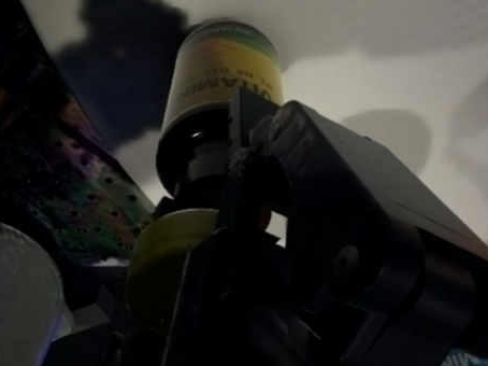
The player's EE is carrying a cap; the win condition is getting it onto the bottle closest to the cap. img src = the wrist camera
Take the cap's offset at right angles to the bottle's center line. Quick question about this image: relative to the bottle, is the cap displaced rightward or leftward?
It's displaced leftward.
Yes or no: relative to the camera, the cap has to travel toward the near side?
No
